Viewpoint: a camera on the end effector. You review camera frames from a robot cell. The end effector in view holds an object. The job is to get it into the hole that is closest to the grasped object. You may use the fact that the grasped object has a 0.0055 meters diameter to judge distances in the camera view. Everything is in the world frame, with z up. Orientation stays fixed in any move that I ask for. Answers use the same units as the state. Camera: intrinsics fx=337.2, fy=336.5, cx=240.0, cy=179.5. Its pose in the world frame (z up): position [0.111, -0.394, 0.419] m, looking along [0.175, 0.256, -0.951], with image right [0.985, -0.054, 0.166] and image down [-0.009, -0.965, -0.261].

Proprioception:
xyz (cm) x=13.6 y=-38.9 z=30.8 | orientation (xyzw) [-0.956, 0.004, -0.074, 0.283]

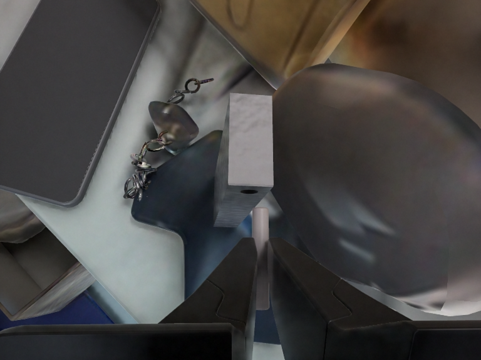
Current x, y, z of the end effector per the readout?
x=13.6 y=-38.9 z=30.8

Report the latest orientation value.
[-0.956, 0.004, -0.074, 0.283]

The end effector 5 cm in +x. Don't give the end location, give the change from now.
x=5.0 y=0.0 z=0.0
